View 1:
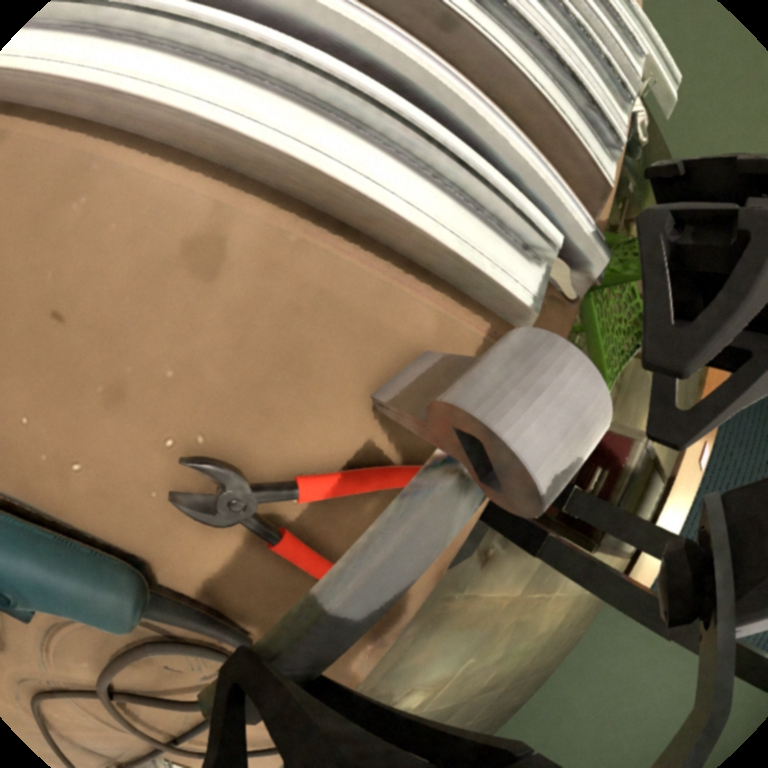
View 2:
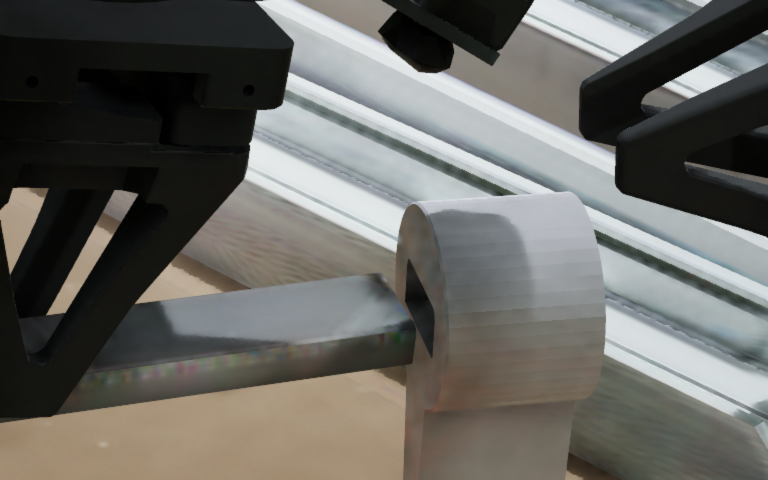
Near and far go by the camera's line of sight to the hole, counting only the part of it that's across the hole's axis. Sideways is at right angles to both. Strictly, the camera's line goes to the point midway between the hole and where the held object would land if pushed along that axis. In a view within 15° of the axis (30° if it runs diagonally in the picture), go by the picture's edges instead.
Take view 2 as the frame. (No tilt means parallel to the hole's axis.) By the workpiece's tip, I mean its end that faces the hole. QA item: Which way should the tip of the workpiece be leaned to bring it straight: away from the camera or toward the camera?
The tip should be leaned 9° toward the camera.
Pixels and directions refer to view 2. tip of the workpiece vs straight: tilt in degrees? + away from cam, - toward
+9°
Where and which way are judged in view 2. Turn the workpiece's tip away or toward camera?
toward
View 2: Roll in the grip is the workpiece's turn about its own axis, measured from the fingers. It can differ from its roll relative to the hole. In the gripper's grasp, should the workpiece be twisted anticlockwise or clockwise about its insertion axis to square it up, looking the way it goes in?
Anticlockwise
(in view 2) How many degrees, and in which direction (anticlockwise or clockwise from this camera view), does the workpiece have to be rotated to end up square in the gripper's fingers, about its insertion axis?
9°, anticlockwise
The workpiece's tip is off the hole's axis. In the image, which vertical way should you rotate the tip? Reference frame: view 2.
Down
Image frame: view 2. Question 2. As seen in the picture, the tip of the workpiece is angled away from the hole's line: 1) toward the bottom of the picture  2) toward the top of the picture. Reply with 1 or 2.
2
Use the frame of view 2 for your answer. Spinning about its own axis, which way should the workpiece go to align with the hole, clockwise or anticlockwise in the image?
It should go anticlockwise.
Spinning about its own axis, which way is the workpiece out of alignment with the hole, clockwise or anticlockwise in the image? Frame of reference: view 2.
It's out clockwise.
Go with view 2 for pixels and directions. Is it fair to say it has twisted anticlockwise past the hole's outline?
No
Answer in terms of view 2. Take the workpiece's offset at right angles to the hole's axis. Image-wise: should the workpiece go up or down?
Up
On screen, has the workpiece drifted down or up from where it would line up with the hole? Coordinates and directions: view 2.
Down
